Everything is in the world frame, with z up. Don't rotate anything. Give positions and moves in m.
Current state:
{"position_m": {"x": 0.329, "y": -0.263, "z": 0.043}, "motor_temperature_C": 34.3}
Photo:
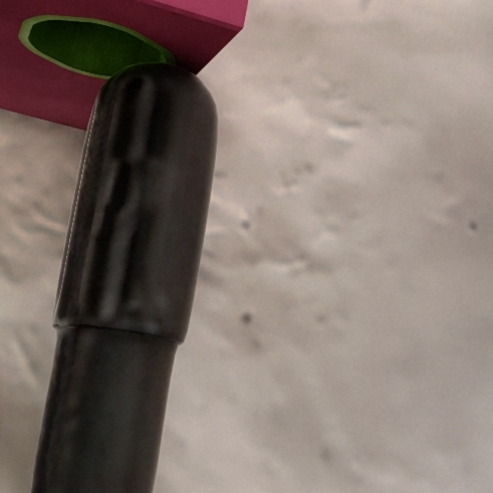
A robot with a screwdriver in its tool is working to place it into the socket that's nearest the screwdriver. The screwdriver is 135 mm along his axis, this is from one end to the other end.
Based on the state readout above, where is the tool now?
{"x": 0.329, "y": -0.263, "z": 0.043}
